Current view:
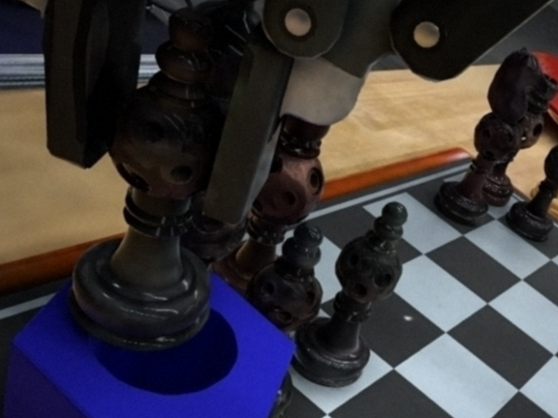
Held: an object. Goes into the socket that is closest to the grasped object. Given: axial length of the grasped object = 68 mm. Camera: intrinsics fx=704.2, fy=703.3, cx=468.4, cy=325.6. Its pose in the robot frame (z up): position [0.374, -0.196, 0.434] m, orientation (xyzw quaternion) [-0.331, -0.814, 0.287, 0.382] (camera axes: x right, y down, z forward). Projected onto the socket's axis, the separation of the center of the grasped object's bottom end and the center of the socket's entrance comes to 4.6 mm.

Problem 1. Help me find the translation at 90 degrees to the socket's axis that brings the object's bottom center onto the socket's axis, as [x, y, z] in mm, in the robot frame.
[-1.2, 8.5, 0.0]

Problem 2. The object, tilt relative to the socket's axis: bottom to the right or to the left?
right

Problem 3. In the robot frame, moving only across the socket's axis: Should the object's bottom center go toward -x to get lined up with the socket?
yes

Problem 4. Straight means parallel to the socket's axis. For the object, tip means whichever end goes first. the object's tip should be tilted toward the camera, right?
yes

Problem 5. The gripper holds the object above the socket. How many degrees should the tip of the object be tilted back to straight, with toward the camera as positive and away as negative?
+3°

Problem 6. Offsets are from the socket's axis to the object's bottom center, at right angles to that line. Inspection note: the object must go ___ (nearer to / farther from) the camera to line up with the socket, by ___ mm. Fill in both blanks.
Nearer to, 5 mm

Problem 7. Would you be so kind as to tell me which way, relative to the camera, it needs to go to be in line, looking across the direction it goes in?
Toward the camera

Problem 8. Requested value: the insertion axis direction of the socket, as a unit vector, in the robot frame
[0.00, 0.00, -1.00]

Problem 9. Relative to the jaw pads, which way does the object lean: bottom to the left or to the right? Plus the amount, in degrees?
right, 1°

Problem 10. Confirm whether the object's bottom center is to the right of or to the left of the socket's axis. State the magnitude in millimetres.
left, 7 mm

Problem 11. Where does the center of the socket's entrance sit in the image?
(170, 341)

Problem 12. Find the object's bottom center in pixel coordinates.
(145, 305)

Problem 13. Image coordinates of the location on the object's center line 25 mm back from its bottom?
(159, 217)

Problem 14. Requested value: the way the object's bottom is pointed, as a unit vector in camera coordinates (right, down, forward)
[-0.39, 0.70, 0.60]

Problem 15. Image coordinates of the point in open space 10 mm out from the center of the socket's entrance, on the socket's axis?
(179, 309)
